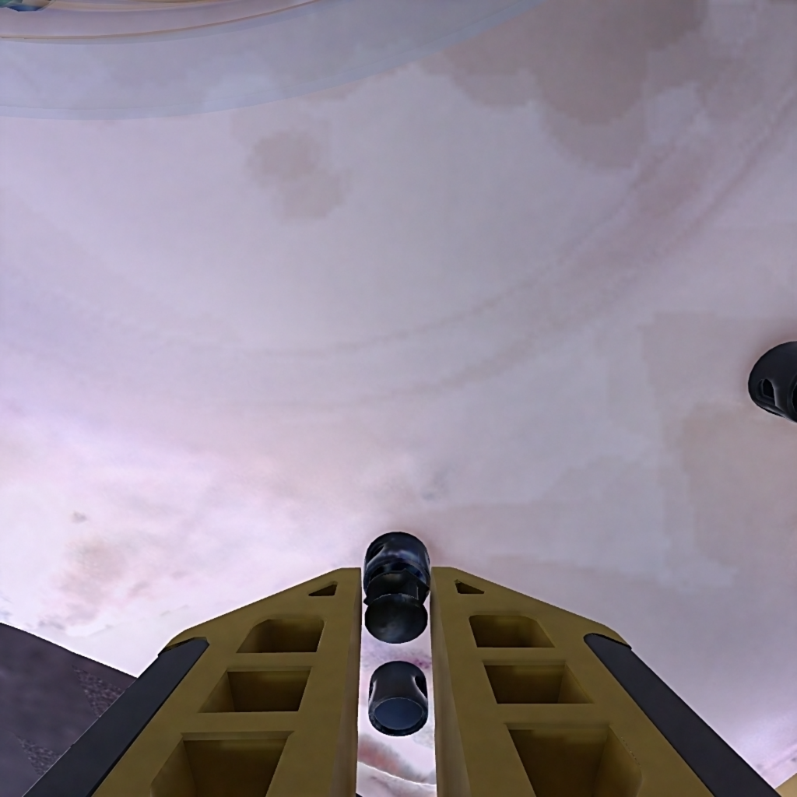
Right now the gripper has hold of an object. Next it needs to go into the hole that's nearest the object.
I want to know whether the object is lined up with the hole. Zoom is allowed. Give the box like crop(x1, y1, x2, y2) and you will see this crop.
crop(310, 500, 460, 650)
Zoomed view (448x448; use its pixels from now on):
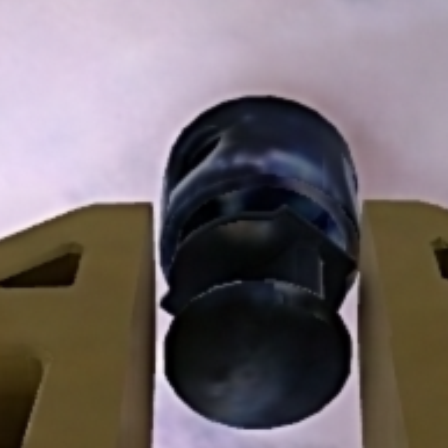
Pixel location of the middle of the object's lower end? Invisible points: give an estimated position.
(257, 276)
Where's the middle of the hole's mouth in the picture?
(260, 258)
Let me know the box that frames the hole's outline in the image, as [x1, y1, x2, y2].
[176, 188, 345, 325]
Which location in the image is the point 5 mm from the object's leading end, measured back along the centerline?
(257, 334)
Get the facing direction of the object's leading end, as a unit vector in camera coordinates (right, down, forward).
[-0.01, -0.39, 0.92]
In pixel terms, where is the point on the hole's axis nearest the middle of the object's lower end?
(261, 309)
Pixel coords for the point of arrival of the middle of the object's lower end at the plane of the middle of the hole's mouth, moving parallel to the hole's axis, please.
(257, 227)
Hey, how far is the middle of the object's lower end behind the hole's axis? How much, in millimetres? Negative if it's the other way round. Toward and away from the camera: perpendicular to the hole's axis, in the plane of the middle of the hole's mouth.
-3
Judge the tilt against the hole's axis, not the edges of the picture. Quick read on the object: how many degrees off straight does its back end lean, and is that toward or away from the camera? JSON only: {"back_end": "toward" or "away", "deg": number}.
{"back_end": "away", "deg": 5}
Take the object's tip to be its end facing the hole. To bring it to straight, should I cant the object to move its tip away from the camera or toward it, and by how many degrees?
Tip away from the camera, 5°
